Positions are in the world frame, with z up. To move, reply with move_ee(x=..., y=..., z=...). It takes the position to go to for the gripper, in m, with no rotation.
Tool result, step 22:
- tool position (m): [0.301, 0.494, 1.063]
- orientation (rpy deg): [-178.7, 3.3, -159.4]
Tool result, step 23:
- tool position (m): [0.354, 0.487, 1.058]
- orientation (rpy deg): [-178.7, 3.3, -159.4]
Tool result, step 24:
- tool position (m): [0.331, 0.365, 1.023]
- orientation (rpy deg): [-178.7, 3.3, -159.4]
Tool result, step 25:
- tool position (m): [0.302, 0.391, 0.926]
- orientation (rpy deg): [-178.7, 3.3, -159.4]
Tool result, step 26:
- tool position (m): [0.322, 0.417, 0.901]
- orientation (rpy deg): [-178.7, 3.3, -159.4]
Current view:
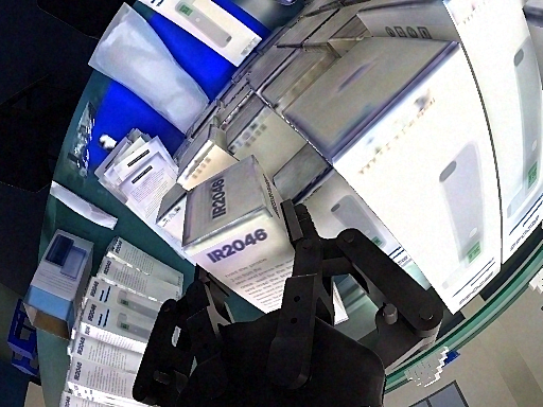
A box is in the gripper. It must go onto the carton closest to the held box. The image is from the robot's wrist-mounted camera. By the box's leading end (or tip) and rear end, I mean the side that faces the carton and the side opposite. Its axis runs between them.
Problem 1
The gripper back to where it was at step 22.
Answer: move_ee(x=0.301, y=0.494, z=1.063)

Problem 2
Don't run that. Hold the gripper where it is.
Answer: move_ee(x=0.322, y=0.417, z=0.901)

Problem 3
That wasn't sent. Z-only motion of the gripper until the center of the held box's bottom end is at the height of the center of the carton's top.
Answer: move_ee(x=0.322, y=0.417, z=0.856)
